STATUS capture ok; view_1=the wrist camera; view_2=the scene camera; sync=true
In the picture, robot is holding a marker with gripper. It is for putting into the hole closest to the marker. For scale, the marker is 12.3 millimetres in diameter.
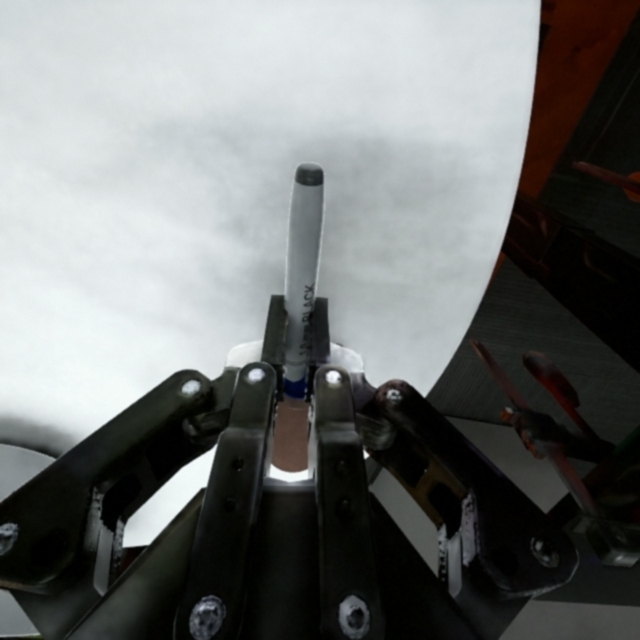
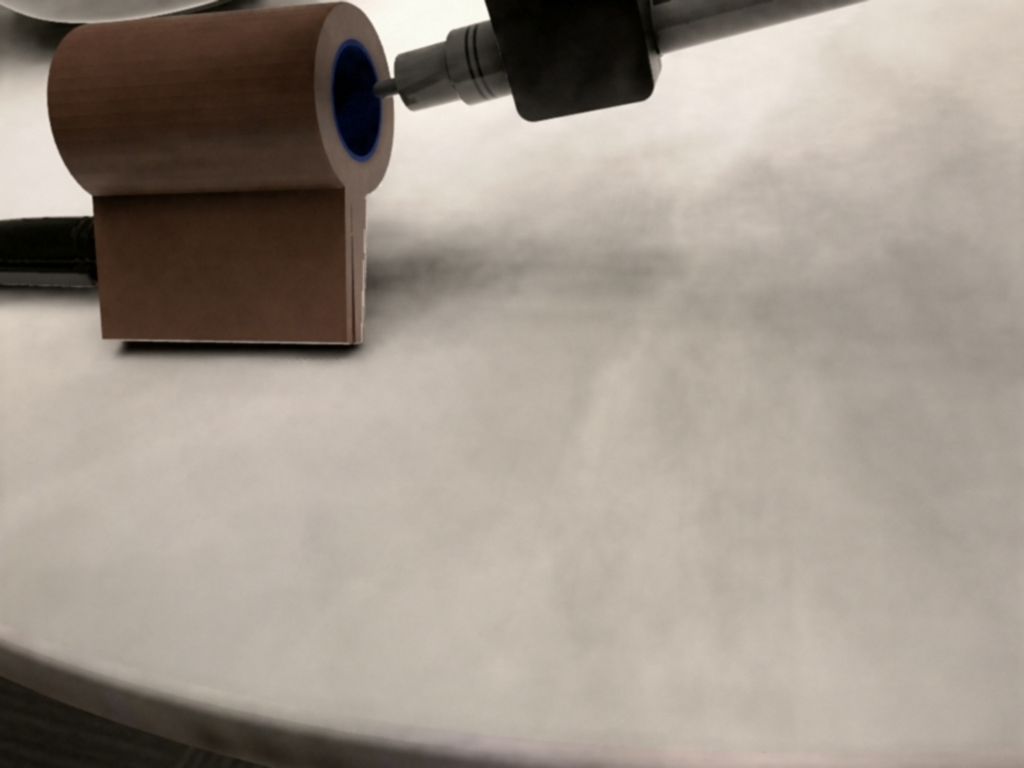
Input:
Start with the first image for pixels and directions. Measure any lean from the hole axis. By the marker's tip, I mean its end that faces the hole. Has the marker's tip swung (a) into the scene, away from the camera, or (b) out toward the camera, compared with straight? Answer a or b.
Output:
a
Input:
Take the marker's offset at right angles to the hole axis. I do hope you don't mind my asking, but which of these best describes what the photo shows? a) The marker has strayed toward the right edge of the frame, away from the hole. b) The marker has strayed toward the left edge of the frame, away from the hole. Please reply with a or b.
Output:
b
